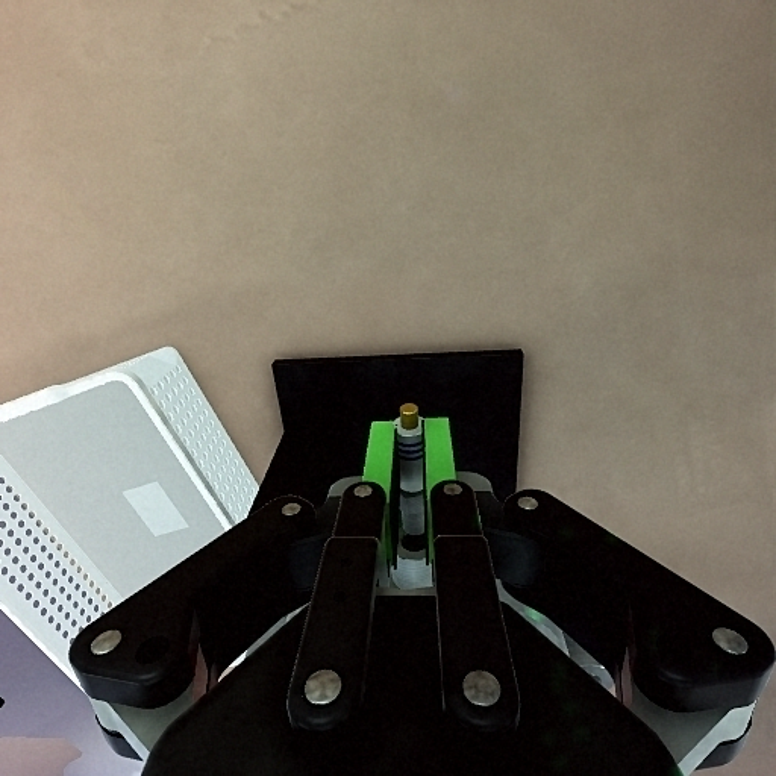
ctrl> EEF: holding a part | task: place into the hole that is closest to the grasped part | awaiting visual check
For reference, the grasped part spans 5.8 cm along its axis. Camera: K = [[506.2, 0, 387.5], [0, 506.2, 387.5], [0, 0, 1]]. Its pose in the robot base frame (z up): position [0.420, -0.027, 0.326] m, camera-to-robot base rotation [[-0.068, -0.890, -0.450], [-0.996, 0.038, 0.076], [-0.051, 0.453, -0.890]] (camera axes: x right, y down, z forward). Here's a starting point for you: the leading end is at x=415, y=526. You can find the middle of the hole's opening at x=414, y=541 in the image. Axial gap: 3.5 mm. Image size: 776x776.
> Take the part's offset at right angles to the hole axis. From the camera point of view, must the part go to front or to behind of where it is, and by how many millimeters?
To front, 4.7 mm

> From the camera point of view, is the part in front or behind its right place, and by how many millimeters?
Behind, 4.7 mm

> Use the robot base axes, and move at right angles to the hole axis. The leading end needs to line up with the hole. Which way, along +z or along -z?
+z

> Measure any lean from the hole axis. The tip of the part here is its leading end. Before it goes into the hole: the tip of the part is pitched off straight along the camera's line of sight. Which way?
Away from the lens

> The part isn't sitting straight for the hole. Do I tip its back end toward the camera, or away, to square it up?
Away

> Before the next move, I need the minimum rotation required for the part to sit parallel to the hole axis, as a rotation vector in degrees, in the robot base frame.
[0, 8, 0]

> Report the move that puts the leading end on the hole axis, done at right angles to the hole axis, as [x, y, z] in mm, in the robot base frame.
[0.1, 0.5, 4.7]

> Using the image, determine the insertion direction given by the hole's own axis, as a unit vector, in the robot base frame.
[-1.00, 0.00, 0.02]

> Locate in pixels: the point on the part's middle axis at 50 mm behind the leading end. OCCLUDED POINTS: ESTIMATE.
x=409, y=426

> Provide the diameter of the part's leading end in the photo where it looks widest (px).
25 px

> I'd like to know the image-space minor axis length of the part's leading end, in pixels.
20 px

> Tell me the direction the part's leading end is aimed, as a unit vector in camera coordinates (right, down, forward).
[0.07, 0.83, 0.55]

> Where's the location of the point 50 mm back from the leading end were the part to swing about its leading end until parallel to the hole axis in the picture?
x=409, y=415
